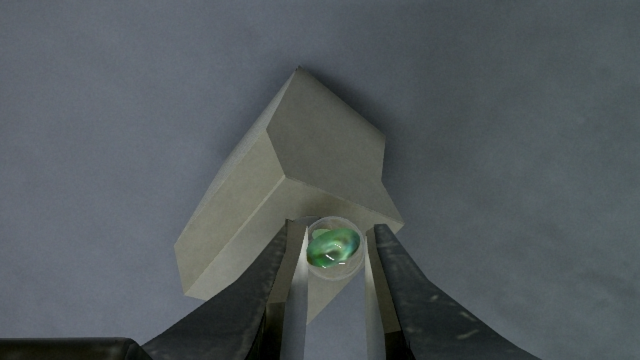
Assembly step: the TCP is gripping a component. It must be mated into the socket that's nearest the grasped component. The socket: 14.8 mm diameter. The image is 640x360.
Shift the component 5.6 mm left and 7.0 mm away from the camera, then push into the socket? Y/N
No. Tilt the component's rear end 3.6° towards the camera, pivoting on its leading end. Then make that move, and guide it straight in.
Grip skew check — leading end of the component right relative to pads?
no
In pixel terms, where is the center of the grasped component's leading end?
(323, 225)
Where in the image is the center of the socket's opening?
(302, 239)
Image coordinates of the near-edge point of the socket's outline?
(294, 219)
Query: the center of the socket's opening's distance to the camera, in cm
16.2 cm
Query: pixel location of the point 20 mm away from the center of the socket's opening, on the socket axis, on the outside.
(328, 303)
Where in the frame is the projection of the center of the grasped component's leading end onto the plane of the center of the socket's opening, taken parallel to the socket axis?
(316, 211)
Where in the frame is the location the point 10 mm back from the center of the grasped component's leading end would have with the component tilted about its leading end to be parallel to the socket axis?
(337, 257)
